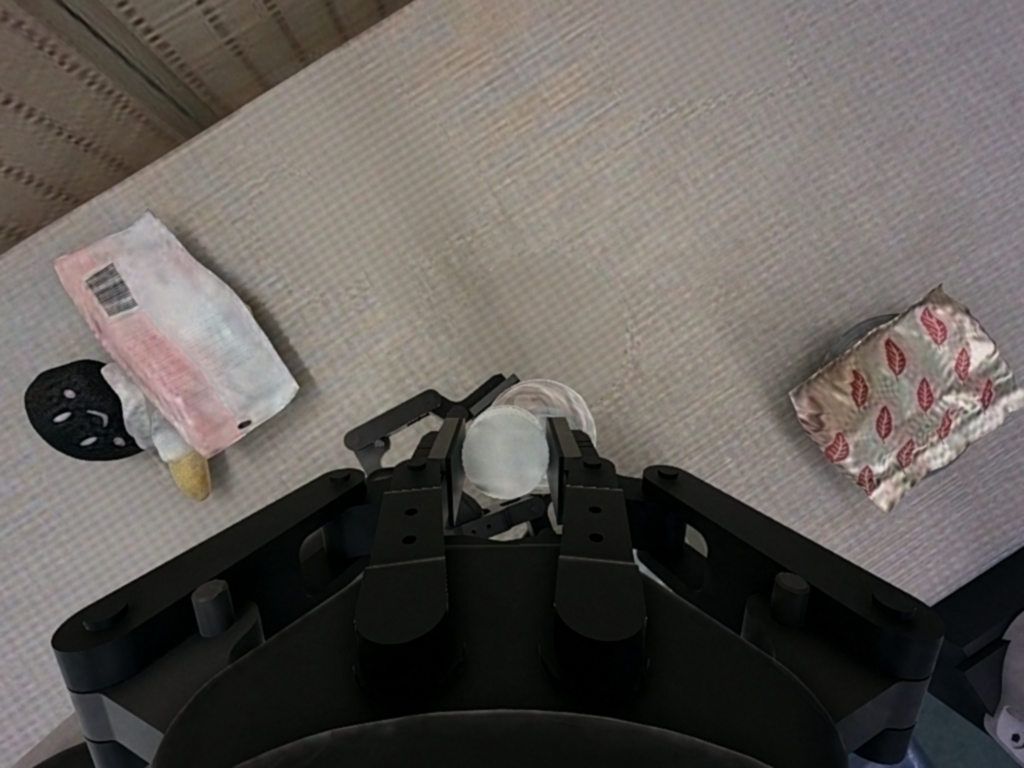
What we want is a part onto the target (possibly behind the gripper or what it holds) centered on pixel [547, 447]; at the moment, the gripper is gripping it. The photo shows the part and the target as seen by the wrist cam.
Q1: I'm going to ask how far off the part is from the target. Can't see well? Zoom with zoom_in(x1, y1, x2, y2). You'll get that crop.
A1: zoom_in(440, 310, 690, 560)
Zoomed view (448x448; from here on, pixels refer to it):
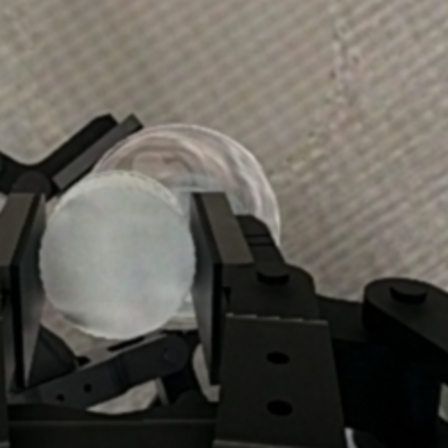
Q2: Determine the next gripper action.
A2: Tilt the part's rear end 5.7° toward the top of the picture, pivoting on its leading end. Move the part 16.5 mm to the right and 2.1 mm toward the bottom of the picture. Then slide it straight on.
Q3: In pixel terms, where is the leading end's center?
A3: (117, 243)
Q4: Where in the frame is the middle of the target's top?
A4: (192, 246)
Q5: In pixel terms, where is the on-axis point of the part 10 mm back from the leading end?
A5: (116, 255)
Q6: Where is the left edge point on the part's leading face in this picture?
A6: (44, 243)
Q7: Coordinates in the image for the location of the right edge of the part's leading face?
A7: (191, 243)
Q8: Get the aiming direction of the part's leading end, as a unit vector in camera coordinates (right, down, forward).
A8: [0.01, -0.09, 1.00]
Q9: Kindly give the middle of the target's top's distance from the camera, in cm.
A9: 17.3 cm
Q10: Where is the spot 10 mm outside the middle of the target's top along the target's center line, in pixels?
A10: (196, 253)
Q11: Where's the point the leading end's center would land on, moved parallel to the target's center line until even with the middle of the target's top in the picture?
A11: (118, 237)
